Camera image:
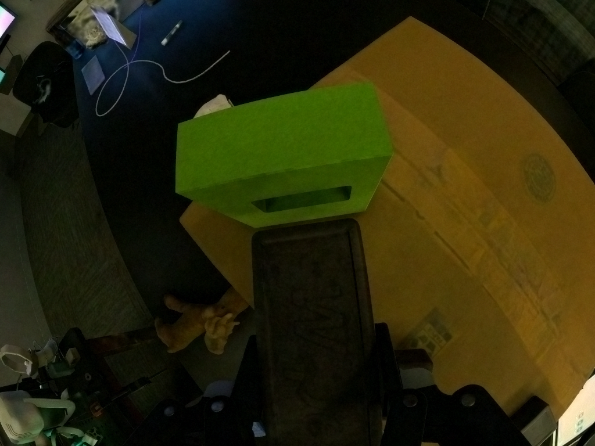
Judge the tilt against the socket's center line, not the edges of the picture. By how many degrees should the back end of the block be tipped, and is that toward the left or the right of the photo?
2°, toward the right.
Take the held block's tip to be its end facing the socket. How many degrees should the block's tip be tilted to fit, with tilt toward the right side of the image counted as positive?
-2°
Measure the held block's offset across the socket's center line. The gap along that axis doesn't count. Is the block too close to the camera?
Yes.
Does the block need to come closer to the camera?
No.
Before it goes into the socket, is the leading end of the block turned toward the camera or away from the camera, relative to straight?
away
